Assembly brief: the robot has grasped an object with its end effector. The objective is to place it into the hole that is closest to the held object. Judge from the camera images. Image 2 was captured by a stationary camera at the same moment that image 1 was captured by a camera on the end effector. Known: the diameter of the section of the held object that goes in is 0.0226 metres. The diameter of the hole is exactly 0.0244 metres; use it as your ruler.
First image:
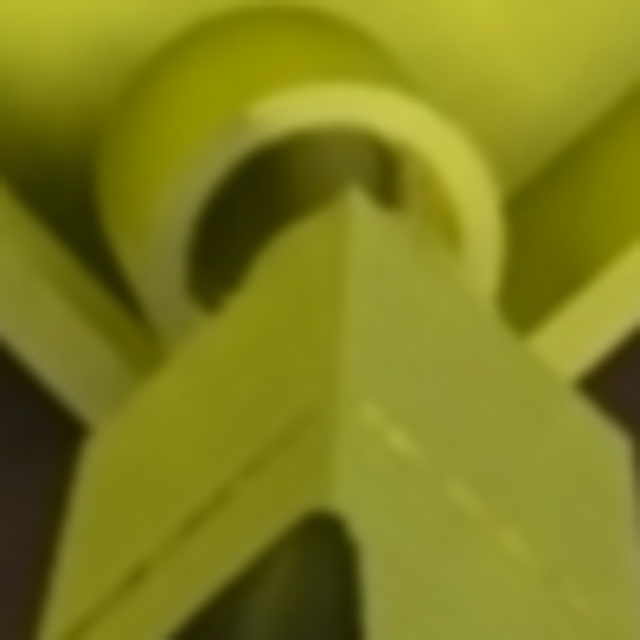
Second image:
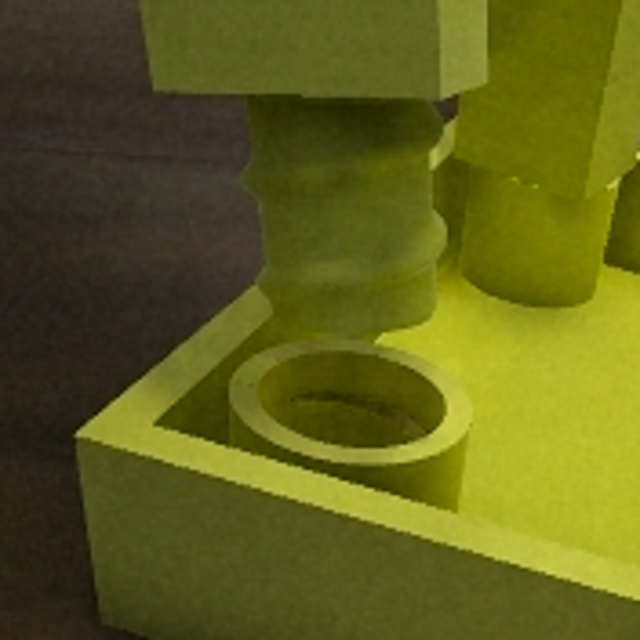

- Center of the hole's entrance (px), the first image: (325,261)
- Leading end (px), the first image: (359,318)
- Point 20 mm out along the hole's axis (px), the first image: (379,344)
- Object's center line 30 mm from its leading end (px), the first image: (351,467)
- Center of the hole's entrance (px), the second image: (354,397)
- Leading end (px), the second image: (354,314)
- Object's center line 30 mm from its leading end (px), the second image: (332,38)
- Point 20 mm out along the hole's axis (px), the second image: (363,252)
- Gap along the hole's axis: 12.1 mm
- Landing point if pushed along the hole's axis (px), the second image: (349,398)
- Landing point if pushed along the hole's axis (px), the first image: (327,268)
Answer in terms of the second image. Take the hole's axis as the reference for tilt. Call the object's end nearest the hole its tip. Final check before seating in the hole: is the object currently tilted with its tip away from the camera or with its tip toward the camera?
It is tilted with its tip 12° toward the camera.
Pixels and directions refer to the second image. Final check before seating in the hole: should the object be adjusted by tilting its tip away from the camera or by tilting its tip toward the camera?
It should be adjusted by tilting its tip 12° away from the camera.
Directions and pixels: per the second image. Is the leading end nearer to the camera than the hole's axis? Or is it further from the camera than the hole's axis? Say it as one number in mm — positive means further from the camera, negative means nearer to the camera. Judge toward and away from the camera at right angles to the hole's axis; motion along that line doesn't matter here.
-0.5
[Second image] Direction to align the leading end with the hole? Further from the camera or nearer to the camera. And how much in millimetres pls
Further, 0.5 mm
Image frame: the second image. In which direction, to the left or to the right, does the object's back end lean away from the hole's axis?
Left
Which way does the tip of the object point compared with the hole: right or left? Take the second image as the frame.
Right
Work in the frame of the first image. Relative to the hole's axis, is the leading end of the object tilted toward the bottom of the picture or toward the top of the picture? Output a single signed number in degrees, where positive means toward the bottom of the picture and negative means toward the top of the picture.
-1
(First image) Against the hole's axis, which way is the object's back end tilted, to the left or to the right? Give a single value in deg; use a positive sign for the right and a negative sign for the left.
-15
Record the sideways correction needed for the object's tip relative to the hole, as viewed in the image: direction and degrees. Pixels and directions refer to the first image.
Left, 15°
